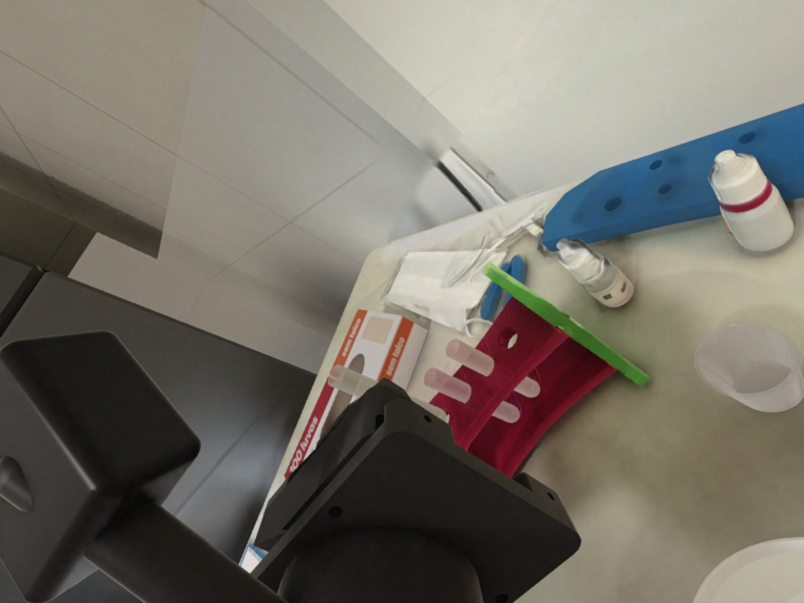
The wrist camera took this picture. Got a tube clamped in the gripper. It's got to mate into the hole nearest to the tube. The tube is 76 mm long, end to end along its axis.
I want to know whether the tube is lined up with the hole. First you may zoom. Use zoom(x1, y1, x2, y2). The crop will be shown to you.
zoom(400, 380, 500, 480)
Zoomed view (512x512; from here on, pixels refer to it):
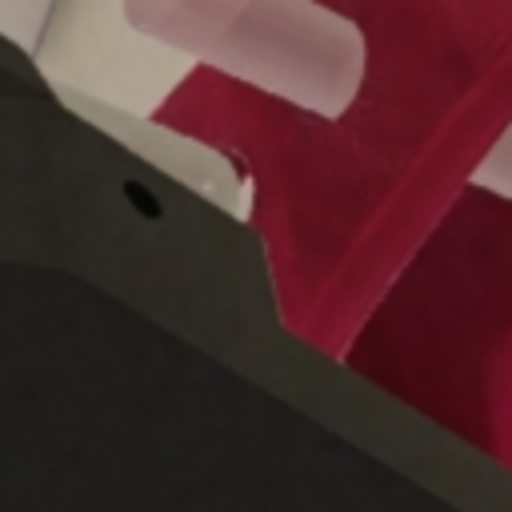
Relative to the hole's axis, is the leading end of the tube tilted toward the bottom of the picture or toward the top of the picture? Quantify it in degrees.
0.7° down
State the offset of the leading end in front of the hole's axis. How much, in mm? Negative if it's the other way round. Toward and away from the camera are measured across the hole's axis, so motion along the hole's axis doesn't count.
6
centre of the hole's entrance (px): (209, 199)
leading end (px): (225, 208)
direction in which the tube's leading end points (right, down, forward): [0.76, 0.44, 0.48]
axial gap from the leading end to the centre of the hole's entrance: 2 mm
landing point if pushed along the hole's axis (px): (240, 214)
